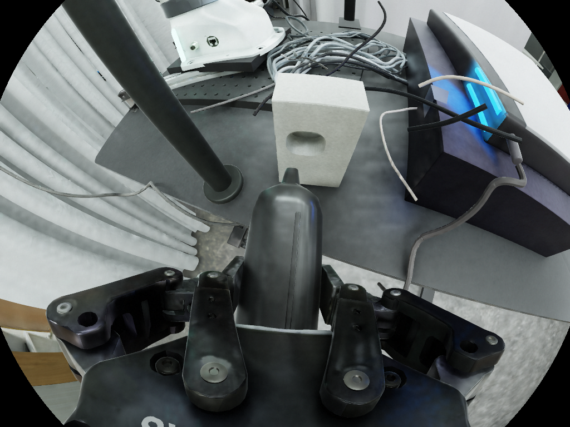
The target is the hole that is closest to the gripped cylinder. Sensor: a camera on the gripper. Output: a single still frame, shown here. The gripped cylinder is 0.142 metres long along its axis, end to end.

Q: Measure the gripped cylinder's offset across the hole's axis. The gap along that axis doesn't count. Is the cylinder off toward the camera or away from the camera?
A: toward the camera
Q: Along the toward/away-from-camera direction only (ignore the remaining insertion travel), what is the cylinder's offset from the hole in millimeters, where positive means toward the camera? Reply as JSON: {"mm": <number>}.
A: {"mm": 2}
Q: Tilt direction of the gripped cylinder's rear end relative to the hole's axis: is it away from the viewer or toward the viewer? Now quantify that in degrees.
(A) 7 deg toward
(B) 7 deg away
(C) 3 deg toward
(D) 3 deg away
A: C
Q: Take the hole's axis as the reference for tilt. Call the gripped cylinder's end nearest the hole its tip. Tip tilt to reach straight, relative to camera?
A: 3° toward the camera.
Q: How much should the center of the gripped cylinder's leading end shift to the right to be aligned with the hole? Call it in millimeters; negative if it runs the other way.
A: 8
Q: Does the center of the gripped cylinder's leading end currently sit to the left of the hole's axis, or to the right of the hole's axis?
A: left
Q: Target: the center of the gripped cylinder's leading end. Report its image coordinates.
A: [292, 171]
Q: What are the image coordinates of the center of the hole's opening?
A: [305, 144]
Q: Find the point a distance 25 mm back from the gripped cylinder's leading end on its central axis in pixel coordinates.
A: [289, 201]
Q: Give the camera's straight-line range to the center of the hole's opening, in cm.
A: 17.6 cm
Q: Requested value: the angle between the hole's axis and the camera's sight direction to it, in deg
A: 50
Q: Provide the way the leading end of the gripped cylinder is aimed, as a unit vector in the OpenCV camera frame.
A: [0.09, -0.91, 0.39]
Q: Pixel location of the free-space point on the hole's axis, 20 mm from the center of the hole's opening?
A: [304, 164]
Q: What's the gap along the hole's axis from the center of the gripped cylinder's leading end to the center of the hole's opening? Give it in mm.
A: 29 mm
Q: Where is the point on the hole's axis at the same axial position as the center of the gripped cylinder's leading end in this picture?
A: [303, 174]
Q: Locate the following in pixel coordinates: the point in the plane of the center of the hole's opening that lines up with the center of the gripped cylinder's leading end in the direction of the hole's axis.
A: [295, 141]
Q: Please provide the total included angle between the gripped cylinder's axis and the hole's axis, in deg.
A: 3
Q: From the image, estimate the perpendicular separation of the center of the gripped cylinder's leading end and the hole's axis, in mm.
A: 9
